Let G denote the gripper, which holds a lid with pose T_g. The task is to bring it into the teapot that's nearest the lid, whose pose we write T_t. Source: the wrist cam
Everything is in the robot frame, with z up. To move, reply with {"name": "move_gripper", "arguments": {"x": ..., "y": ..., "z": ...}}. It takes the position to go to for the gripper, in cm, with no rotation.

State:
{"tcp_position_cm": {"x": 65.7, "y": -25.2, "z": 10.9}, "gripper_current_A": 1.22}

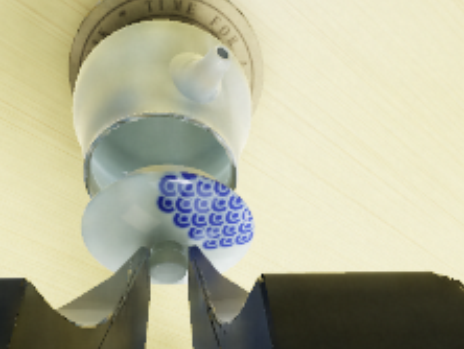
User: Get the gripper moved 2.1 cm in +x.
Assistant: {"name": "move_gripper", "arguments": {"x": 67.8, "y": -25.2, "z": 10.9}}
